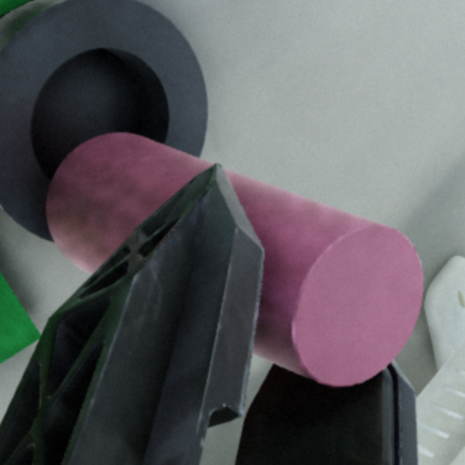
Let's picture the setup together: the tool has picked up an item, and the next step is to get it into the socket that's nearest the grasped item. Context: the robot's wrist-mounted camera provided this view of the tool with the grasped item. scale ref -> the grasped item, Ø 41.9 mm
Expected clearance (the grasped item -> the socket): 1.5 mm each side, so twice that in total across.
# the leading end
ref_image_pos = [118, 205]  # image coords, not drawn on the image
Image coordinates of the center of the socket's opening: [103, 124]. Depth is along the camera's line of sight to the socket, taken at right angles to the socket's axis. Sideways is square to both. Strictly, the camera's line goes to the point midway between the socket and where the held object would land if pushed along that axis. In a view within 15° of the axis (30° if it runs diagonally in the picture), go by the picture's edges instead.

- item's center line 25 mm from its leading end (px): [151, 221]
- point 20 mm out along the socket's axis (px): [137, 138]
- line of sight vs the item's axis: 21 degrees
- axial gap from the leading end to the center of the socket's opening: 10.7 mm
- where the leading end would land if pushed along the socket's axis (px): [101, 195]
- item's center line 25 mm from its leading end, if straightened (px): [166, 233]

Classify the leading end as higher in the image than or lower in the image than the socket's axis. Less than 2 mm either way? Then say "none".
lower

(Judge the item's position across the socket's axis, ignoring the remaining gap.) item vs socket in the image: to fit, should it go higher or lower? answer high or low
high

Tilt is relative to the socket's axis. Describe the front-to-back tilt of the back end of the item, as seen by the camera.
Leaning toward the camera

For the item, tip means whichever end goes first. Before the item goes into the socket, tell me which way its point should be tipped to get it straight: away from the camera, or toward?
Toward

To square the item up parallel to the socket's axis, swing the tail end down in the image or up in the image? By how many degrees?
down, 3 degrees

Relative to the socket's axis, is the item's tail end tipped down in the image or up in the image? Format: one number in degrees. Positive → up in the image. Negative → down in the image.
3
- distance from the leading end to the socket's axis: 21.6 mm
